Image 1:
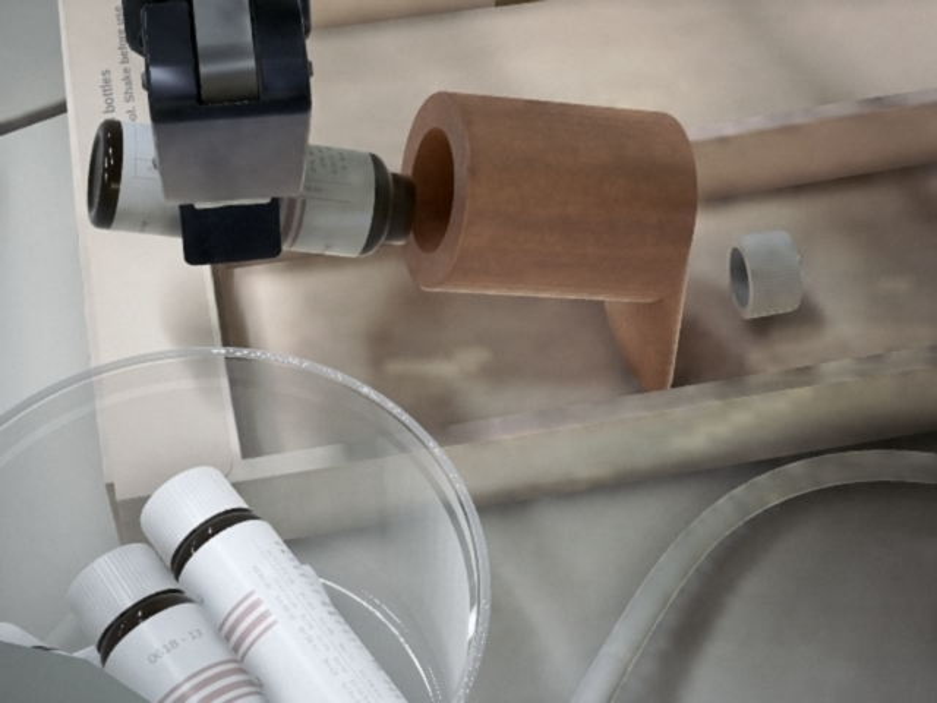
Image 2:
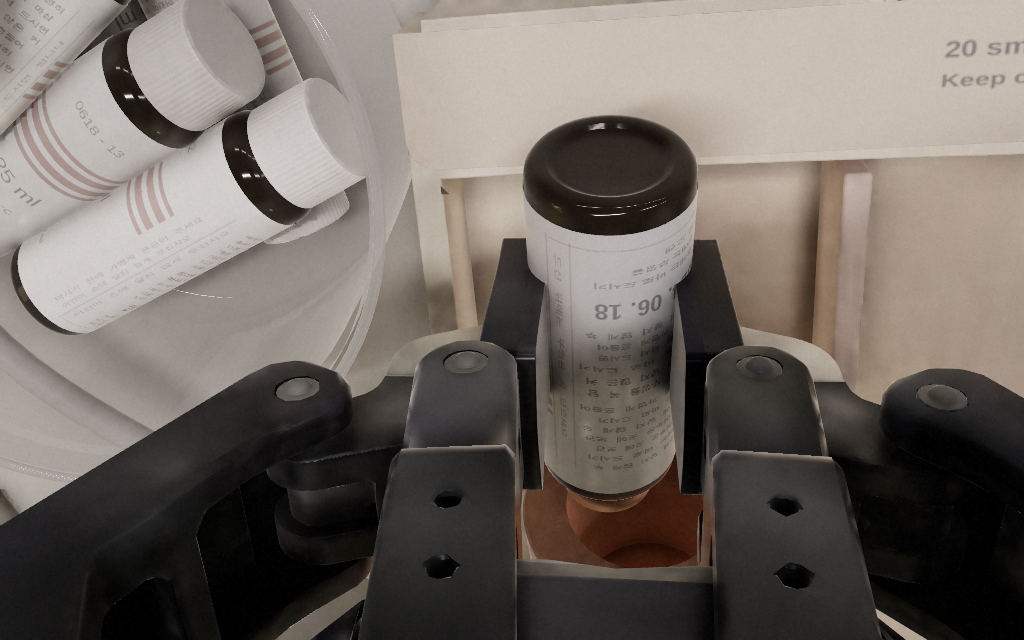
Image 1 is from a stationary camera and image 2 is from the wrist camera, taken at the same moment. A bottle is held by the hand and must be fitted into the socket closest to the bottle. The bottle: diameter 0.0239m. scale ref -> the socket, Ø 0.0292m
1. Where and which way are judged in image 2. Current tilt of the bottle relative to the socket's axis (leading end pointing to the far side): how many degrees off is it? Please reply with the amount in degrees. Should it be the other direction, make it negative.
0.5
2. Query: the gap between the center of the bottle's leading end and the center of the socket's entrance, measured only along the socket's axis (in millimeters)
8 mm
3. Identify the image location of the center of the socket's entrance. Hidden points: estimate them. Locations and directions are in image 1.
(431, 190)
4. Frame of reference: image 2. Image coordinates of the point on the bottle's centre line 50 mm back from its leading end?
(609, 269)
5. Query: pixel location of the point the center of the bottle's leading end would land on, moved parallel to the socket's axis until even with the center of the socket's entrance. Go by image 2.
(609, 501)
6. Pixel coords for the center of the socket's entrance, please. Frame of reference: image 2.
(644, 501)
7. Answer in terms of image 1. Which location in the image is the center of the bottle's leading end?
(404, 209)
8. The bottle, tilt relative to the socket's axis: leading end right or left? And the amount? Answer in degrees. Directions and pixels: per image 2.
left, 3.3 deg
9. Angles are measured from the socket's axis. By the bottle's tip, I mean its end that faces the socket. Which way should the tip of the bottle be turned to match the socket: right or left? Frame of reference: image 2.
Right
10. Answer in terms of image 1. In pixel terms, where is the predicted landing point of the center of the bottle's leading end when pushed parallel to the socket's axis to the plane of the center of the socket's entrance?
(436, 211)
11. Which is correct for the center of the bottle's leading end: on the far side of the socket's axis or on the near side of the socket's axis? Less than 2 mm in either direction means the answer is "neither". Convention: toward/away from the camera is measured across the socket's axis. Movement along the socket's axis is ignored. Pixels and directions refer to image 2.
neither
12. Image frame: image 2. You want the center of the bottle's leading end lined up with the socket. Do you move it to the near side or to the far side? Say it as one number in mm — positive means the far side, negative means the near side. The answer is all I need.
0
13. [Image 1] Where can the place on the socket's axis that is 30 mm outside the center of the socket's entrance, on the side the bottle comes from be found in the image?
(306, 181)
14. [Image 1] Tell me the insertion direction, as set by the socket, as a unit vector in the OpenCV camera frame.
[0.93, 0.04, 0.37]
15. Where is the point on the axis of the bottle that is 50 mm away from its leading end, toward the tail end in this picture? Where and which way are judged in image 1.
(187, 183)
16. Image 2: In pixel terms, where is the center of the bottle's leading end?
(607, 475)
